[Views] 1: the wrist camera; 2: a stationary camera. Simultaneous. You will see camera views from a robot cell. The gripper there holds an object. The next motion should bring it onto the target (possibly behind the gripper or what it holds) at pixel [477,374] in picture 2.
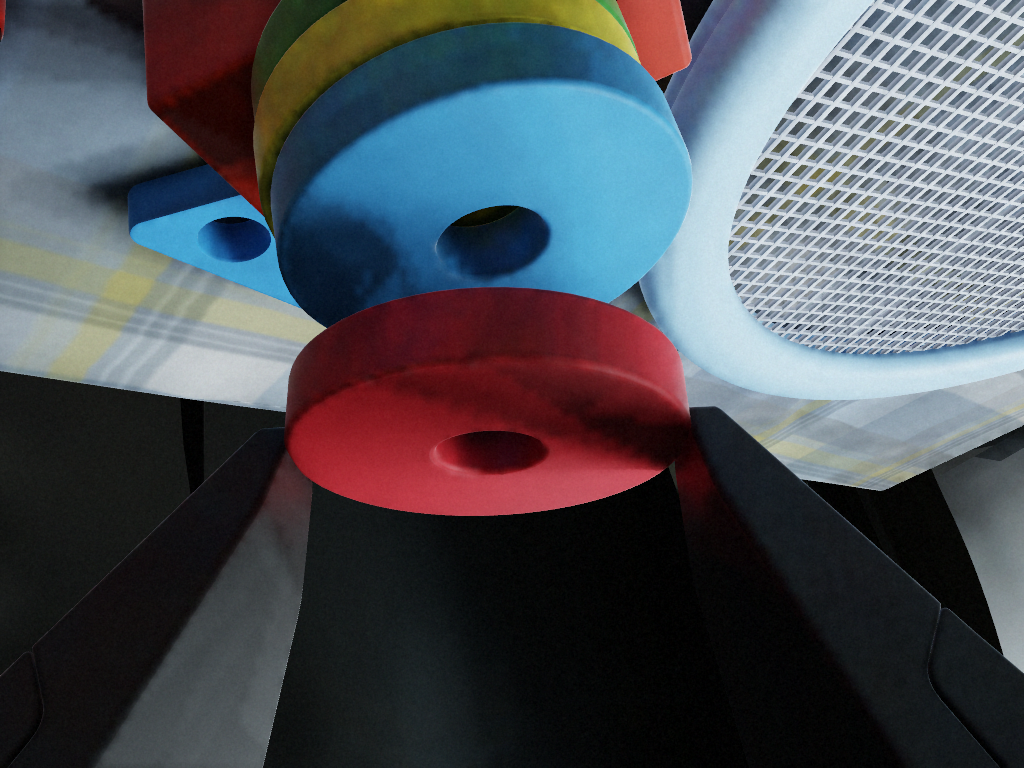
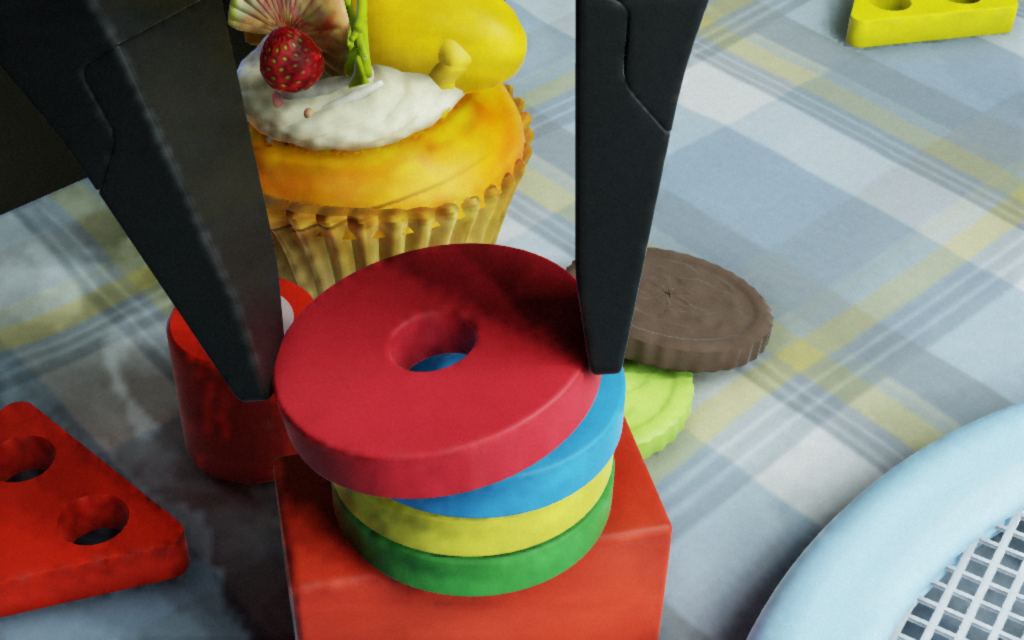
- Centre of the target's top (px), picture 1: x=492, y=246
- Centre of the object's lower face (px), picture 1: x=487, y=390
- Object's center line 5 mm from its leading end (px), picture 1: x=488, y=430
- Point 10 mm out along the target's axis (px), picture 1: x=514, y=325
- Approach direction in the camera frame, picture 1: [-0.22, -0.86, 0.46]
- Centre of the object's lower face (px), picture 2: x=443, y=383
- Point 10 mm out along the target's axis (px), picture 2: x=477, y=321
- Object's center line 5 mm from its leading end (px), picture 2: x=436, y=356
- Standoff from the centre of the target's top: 10 mm
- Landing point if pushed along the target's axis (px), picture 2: x=444, y=434
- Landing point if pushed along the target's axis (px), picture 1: x=470, y=320
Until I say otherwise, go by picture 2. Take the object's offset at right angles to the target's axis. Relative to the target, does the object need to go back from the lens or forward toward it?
Back from the lens, 13 mm.
